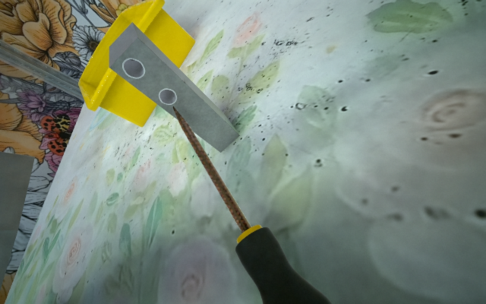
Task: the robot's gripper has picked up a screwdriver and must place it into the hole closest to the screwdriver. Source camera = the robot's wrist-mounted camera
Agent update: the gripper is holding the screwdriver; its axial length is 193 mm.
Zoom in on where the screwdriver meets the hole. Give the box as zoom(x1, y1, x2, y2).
zoom(110, 50, 210, 150)
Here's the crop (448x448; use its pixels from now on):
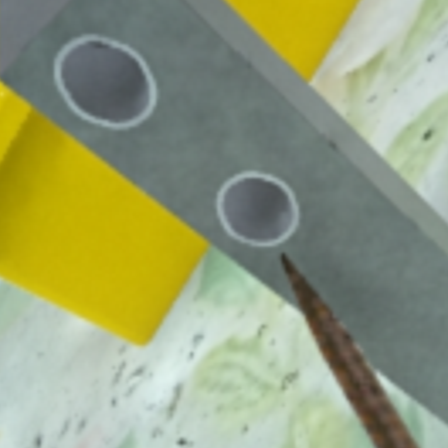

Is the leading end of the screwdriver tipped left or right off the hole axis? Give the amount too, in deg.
left, 5°

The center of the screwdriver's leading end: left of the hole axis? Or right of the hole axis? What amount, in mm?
right, 1.0 mm

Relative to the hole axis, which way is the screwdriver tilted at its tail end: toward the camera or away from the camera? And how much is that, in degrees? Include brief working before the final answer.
Leading end at [289, 264]
30 mm back along its center line: [364, 392]
If it were straight, that would be at [334, 370]
The difference has a component of 34.8 px away from the camera
At about 6.01 px/mm, that's 34.8 / 6.01 = 5.8 mm
Its tail end leans asin(5.8 / 30) = 11° that way, so its leading end points toward the camera
Final answer: away, 11°

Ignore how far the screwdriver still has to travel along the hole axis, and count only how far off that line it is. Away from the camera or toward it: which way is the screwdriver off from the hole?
away

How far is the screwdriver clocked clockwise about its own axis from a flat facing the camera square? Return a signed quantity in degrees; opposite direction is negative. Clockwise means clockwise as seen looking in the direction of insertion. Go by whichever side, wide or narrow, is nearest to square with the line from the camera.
-4

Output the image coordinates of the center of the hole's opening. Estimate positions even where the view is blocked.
[258, 210]

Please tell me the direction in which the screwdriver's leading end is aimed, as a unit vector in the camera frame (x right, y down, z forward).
[-0.51, -0.69, 0.51]

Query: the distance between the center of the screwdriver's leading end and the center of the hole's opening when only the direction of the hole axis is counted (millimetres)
3.6 mm

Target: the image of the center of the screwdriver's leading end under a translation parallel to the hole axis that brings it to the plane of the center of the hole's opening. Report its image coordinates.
[284, 254]
